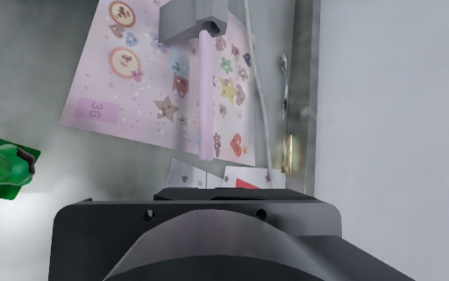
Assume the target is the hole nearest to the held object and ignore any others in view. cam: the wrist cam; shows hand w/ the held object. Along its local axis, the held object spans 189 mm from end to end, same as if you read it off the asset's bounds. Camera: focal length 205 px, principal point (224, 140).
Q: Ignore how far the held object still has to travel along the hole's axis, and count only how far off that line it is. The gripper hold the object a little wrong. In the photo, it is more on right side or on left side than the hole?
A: Left side
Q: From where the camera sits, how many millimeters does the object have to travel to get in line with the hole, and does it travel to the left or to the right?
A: 4.2 mm, to the right
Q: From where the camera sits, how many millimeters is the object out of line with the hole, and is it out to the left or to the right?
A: 4.2 mm, to the left
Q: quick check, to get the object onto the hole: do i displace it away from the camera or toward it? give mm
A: away from the camera, 2.6 mm
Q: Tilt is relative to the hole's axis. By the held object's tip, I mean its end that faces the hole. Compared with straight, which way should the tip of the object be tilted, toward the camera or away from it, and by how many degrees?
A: Toward the camera, 2°
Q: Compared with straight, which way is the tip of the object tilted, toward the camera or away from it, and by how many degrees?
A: Away from the camera, 2°
